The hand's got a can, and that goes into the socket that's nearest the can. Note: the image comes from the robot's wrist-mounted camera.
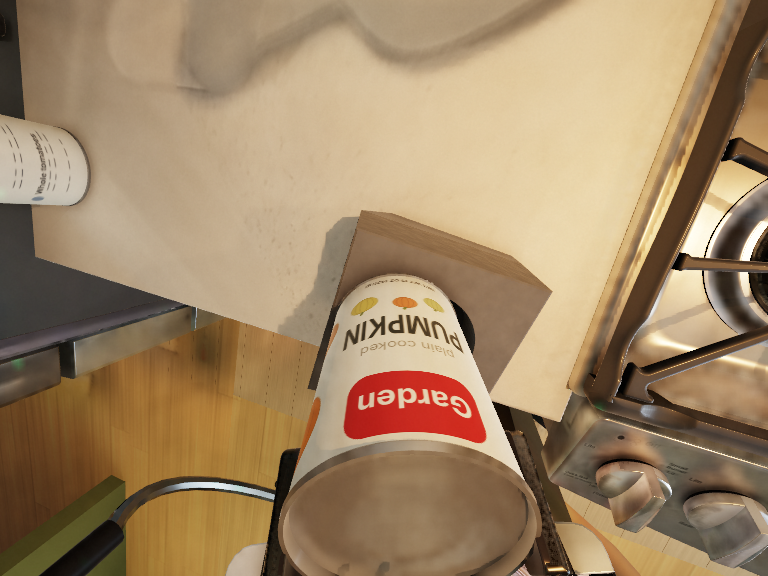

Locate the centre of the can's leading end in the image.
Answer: (395, 329)
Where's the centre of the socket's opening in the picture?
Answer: (415, 345)
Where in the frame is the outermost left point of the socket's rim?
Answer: (356, 351)
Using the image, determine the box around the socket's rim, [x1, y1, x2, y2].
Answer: [355, 291, 474, 391]
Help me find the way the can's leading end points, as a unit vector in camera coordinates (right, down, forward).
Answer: [0.00, -0.42, 0.91]
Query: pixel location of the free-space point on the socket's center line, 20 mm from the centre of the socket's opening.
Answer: (418, 365)
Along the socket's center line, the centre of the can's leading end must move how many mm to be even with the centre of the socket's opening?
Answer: 2.9 mm
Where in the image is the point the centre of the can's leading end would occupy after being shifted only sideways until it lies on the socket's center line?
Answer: (415, 348)
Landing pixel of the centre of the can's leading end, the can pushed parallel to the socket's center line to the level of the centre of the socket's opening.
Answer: (395, 326)
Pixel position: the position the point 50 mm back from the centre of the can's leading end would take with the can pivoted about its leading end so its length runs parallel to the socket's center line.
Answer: (399, 387)
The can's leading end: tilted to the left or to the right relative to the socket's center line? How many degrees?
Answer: right, 0.2 degrees
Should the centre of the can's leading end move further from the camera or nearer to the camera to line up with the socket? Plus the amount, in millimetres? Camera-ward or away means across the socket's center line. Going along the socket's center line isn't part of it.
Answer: further, 15.3 mm
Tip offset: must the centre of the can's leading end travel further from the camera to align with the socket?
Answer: yes
